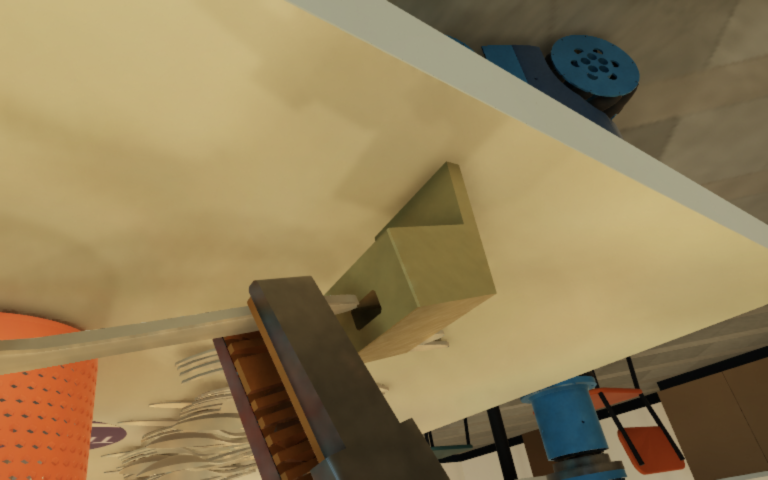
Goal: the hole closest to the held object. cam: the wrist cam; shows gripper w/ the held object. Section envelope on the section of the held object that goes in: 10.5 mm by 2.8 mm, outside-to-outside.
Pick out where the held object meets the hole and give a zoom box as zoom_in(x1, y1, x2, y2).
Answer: zoom_in(290, 250, 410, 370)
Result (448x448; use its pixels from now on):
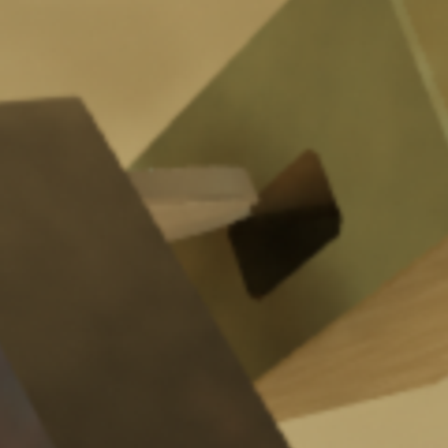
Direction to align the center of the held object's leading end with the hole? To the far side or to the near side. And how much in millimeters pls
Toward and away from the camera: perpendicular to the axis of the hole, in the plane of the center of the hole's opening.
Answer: near side, 1 mm
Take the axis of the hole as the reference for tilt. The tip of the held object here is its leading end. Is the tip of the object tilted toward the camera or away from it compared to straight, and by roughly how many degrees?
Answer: Away from the camera, 11.7°
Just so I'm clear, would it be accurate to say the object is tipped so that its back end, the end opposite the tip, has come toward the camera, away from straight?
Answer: Yes
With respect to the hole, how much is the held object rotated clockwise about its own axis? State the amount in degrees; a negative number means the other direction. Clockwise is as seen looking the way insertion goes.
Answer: -2.2
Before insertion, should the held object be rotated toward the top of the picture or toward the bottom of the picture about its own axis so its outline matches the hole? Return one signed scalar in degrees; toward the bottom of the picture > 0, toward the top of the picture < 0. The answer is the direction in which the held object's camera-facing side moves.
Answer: 2.2
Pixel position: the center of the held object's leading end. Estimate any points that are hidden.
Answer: [247, 194]
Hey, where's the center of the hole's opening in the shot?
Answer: [282, 226]
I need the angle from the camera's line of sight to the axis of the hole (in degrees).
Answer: 56.1°
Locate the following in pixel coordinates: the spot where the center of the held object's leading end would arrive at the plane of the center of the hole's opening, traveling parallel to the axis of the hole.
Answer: [271, 190]
